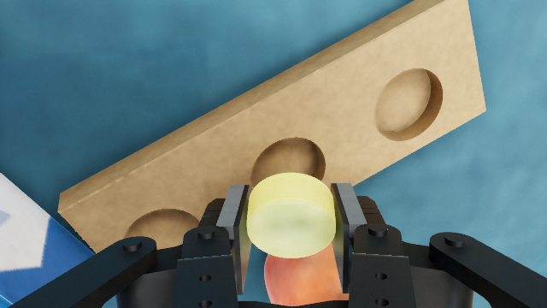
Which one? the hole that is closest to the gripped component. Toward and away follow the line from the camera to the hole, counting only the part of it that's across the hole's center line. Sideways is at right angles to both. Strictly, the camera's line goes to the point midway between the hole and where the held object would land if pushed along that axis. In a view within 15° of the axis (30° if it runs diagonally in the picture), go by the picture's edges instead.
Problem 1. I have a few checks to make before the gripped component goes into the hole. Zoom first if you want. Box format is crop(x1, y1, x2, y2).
crop(130, 70, 350, 290)
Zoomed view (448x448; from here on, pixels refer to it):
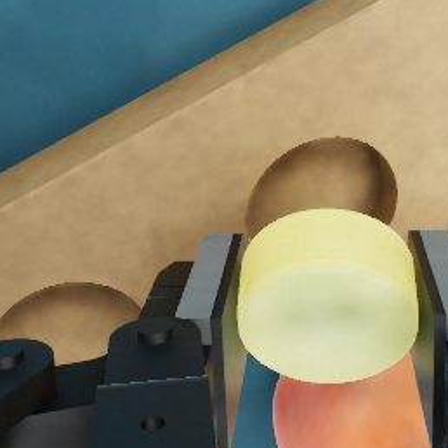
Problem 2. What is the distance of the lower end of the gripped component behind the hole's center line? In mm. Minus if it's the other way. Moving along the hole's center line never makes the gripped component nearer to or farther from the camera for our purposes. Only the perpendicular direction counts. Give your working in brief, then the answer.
Leading end at [327, 267], hole at [323, 210]
Gap along the axis ≈ 19.0 mm
Pushed straight in, it lands at [293, 213]
Its miss has a component of 13.8 px toward the viewer
Scale that way ≈ 4.33 px/mm
Offset = 13.8 / 4.33 = 3.2 mm
=> -3.2
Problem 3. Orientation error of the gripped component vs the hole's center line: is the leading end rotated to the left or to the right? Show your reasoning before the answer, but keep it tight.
Leading end at [327, 267]
10 mm back along its center line: [327, 312]
If it were straight, that would be at [348, 301]
The difference has a component of 24.2 px to the left
At about 6.17 px/mm, that's 24.2 / 6.17 = 3.9 mm
Its rear end leans asin(3.9 / 10) = 23° that way, so its leading end points to the right
=> Right
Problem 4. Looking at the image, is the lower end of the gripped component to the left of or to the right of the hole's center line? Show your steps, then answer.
Leading end at [327, 267], hole at [323, 210]
Gap along the axis ≈ 19.0 mm
Pushed straight in, it lands at [293, 213]
Its miss has a component of 26.5 px to the left
Scale that way ≈ 5.33 px/mm
Offset = 26.5 / 5.33 = 5.0 mm
=> Left
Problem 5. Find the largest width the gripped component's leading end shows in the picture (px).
172 px
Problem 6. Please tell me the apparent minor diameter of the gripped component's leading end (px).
119 px
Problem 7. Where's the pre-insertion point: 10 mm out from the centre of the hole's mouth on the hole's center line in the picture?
[341, 237]
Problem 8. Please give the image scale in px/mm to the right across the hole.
5.3
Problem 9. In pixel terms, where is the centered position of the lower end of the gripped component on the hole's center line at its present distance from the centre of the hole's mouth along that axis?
[359, 263]
